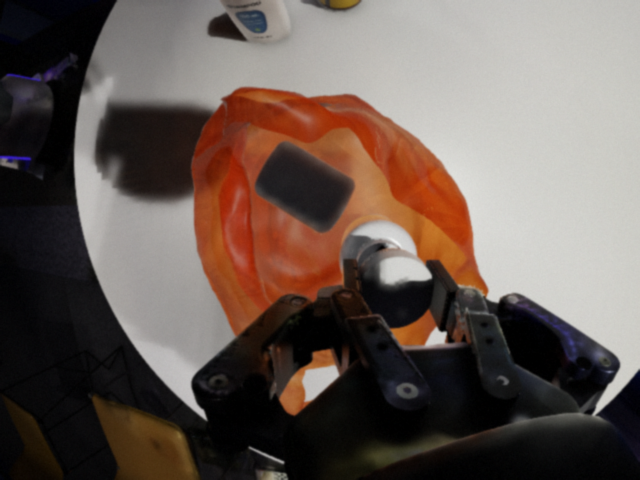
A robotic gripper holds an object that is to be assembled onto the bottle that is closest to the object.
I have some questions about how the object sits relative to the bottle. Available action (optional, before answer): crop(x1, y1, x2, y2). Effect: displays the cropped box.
crop(310, 190, 440, 320)
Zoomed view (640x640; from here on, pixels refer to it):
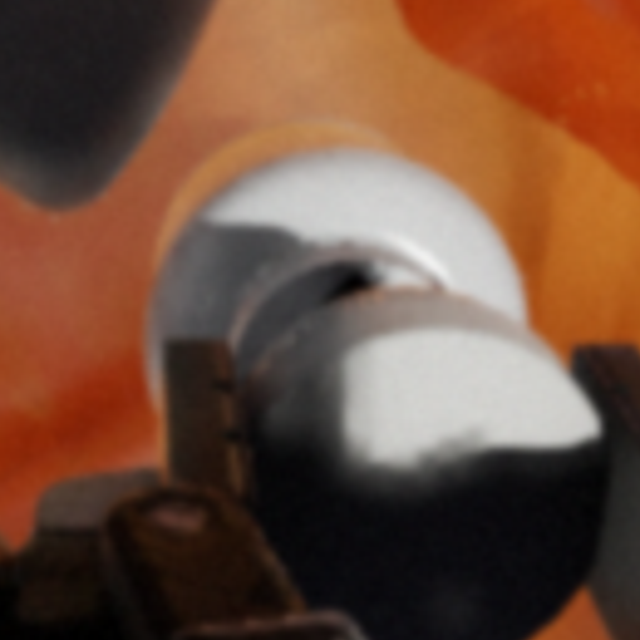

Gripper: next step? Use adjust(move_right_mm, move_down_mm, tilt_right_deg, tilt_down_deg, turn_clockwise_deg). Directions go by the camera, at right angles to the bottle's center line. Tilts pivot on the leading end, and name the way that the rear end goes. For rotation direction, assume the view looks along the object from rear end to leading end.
adjust(-1.5, 0.8, -3, -9, 0)
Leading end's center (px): (396, 446)
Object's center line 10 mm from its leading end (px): (412, 486)
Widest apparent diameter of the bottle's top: 250 px
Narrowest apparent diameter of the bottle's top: 238 px
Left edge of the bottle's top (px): (228, 382)
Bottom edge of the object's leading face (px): (383, 592)
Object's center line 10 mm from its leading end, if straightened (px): (408, 472)
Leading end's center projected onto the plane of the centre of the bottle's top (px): (366, 378)
